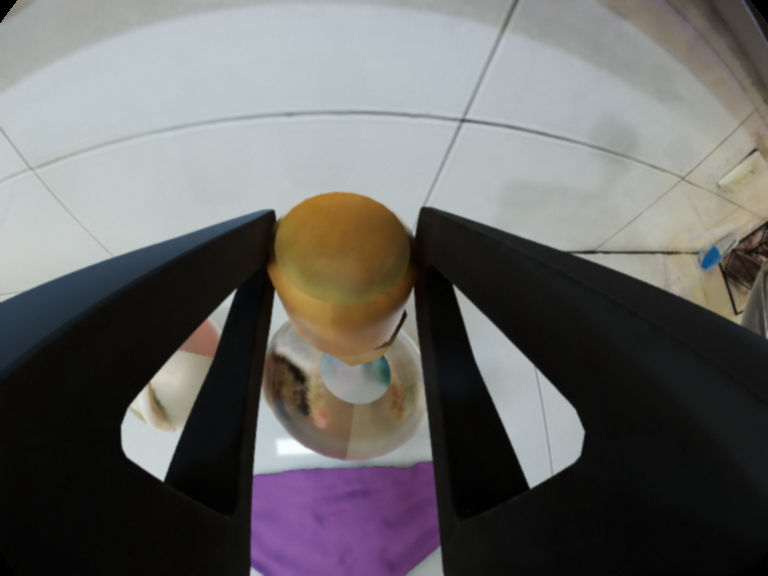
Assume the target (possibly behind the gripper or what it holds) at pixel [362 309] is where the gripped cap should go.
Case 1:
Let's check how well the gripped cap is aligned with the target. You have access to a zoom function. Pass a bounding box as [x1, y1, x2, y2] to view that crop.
[240, 180, 480, 420]
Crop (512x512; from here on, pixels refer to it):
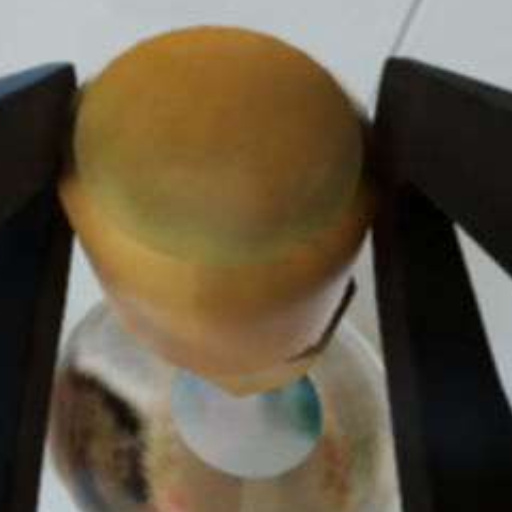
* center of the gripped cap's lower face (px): (221, 254)
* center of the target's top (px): (260, 275)
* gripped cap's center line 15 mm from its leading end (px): (227, 200)
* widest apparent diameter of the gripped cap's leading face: 250 px
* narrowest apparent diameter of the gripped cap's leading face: 226 px
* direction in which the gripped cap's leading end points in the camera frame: [-0.15, 0.44, 0.88]
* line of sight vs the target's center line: 19°
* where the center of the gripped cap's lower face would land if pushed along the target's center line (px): (219, 272)
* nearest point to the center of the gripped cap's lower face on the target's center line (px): (266, 258)
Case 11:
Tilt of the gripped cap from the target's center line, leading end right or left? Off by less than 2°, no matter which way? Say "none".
none
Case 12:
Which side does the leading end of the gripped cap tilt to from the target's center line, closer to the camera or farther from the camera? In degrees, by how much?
4° closer
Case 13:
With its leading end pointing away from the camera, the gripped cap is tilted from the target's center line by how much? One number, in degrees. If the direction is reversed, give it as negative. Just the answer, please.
-4
